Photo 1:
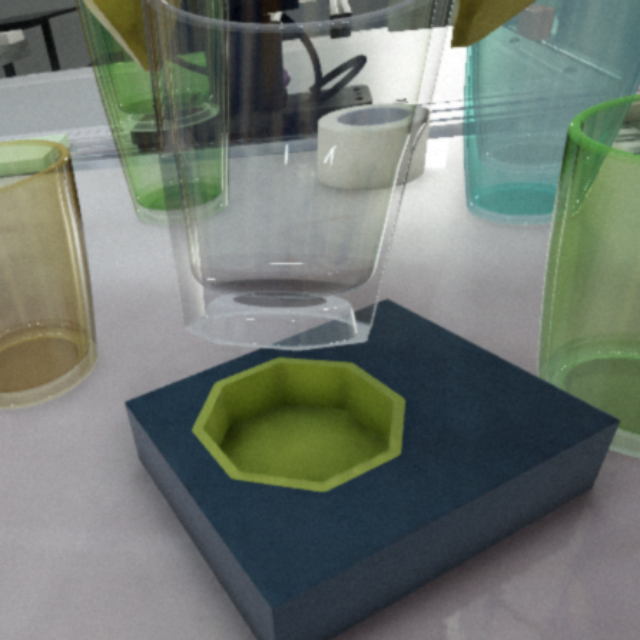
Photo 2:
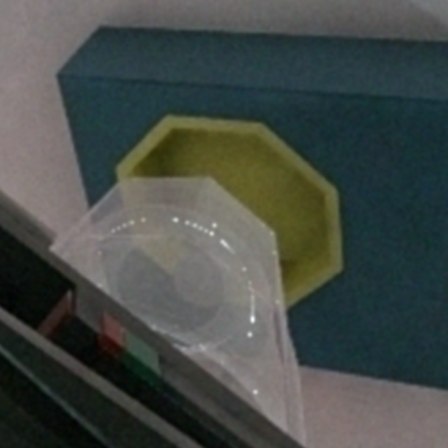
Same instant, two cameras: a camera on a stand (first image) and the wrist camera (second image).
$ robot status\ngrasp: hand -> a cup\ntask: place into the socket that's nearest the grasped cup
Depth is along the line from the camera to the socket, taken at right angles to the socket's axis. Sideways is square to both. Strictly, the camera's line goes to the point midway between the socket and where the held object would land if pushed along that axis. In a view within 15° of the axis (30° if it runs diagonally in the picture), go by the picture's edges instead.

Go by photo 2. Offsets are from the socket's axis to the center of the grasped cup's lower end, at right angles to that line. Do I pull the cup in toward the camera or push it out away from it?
Push it out away from the camera, 3 mm.

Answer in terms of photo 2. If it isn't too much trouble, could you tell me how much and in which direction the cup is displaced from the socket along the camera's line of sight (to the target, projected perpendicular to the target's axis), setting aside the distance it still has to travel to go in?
3 mm toward the camera

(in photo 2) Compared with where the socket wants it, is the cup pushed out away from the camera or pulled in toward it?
Pulled in

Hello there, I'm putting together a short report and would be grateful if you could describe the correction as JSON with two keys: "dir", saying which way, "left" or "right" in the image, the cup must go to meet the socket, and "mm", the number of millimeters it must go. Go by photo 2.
{"dir": "right", "mm": 4}

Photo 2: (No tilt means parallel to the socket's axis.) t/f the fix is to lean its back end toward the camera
false

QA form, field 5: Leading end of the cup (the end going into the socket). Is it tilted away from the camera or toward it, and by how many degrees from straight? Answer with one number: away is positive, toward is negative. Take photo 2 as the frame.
19°

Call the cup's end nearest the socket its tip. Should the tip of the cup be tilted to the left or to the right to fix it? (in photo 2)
The tip should be tilted to the right.

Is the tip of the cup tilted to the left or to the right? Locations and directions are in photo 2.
The tip is tilted to the left.

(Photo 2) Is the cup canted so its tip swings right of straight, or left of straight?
Left
